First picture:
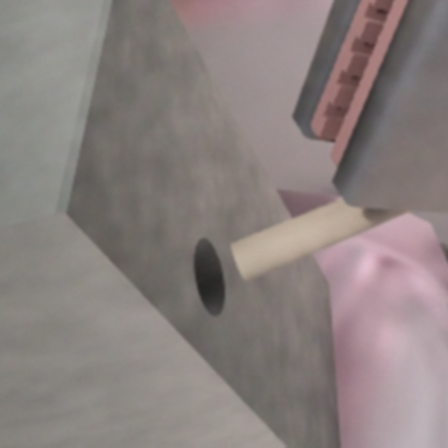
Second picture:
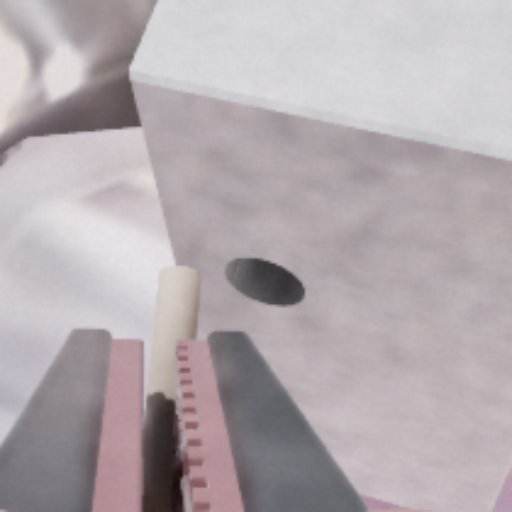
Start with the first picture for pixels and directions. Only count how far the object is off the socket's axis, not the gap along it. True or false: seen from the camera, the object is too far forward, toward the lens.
True
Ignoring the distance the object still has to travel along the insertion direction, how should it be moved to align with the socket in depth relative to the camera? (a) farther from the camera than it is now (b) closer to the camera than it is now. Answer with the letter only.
a
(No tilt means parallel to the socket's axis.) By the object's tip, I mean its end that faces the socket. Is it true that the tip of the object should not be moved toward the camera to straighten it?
Yes
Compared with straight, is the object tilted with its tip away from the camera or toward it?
It's tilted with its tip toward the camera.
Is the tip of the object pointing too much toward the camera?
Yes
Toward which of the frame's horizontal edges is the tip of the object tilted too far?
Toward the bottom edge
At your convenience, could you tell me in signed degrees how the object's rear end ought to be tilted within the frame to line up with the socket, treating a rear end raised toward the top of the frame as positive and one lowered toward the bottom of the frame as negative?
-9°
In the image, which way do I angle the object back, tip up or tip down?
Tip up
